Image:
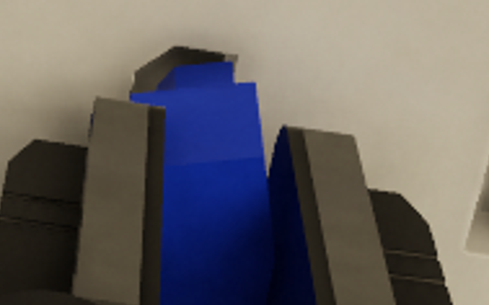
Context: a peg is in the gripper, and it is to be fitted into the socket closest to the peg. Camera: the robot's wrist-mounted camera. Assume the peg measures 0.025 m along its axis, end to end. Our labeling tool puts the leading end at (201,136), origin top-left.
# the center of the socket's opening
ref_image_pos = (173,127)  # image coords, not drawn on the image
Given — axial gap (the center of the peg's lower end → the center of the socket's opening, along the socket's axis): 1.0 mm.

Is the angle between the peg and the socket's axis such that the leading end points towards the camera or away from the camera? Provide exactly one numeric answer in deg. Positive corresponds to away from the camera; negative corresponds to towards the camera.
1

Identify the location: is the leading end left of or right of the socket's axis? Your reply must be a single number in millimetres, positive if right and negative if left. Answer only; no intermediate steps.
2.9

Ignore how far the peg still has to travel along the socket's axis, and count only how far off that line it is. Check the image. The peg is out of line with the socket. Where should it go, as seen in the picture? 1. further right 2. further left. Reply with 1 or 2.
2

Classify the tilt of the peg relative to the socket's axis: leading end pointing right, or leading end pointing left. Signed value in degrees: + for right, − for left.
-1

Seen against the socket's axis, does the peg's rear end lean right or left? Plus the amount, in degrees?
right, 1°
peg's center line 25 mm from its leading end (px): (207,261)
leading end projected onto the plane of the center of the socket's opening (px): (201,131)
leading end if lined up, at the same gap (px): (173,132)
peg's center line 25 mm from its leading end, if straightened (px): (204,264)
